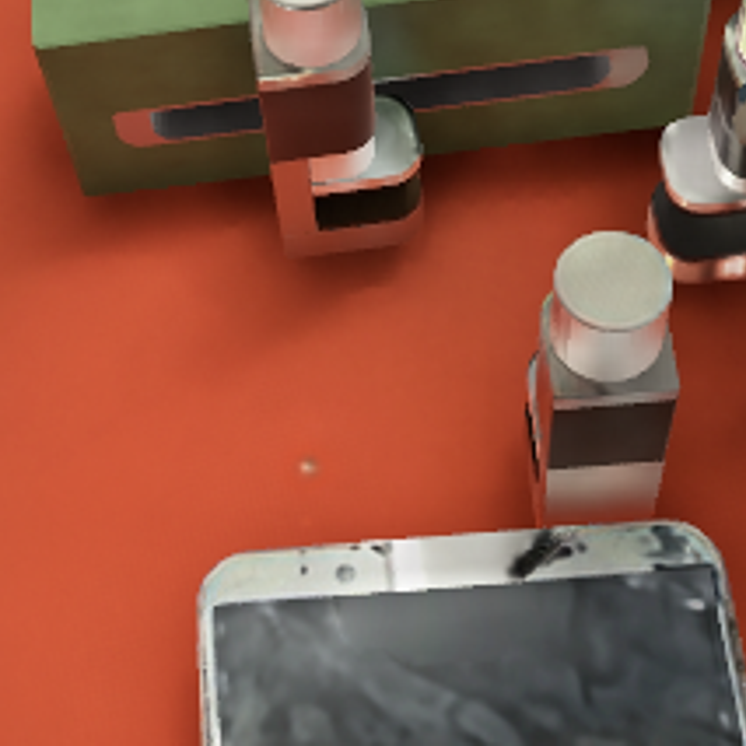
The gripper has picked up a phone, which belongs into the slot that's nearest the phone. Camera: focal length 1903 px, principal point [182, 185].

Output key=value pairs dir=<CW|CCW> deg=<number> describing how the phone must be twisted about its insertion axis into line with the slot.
dir=CCW deg=1.5
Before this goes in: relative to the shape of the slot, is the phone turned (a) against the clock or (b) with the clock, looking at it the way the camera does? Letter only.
b
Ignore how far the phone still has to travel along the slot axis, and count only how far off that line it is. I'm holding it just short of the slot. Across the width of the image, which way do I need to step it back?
To the left.
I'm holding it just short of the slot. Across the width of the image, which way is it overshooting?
To the right.
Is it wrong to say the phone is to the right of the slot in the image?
No
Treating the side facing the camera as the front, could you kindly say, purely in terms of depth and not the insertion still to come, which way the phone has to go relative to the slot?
Toward the front
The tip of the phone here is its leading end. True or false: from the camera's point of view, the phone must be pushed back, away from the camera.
False
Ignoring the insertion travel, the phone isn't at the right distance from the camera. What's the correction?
Bring it closer to the camera.
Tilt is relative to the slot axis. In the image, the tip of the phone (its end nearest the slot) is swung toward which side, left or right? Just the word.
right
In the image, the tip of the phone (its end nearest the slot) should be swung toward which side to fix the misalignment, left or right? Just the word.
left
